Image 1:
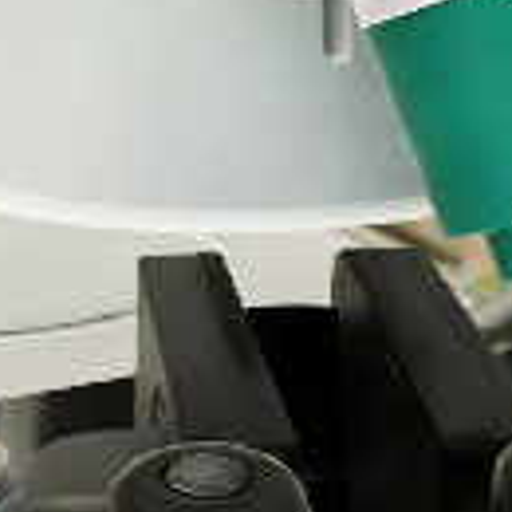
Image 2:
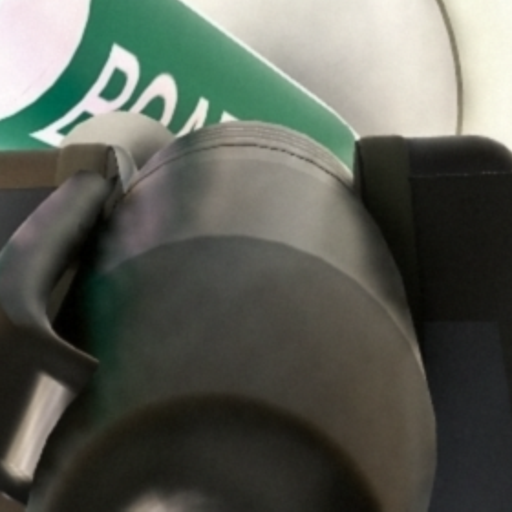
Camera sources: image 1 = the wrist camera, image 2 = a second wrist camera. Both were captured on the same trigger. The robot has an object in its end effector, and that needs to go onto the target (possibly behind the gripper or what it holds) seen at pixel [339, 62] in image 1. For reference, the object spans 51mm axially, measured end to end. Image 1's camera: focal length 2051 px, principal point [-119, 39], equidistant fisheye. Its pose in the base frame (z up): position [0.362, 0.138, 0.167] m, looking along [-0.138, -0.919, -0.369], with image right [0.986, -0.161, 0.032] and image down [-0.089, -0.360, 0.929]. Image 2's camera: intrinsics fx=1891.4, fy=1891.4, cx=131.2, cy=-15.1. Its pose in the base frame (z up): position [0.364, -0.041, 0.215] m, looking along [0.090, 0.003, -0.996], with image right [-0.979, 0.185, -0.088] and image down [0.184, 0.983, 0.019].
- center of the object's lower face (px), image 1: [271, 320]
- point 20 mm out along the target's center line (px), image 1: [363, 284]
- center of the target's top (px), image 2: [109, 169]
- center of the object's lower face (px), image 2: [245, 254]
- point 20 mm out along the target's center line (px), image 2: [67, 217]
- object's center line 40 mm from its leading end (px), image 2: [219, 462]
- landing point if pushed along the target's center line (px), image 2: [256, 190]
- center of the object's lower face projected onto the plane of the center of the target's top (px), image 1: [246, 60]
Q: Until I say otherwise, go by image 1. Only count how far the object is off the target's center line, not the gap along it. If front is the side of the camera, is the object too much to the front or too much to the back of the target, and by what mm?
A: Too much to the front, 3 mm.
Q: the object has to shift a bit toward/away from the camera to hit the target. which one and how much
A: away, 3 mm
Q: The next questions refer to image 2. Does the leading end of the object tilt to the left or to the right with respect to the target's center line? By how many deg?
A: left, 1 deg
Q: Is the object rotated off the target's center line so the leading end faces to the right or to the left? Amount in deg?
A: left, 1 deg
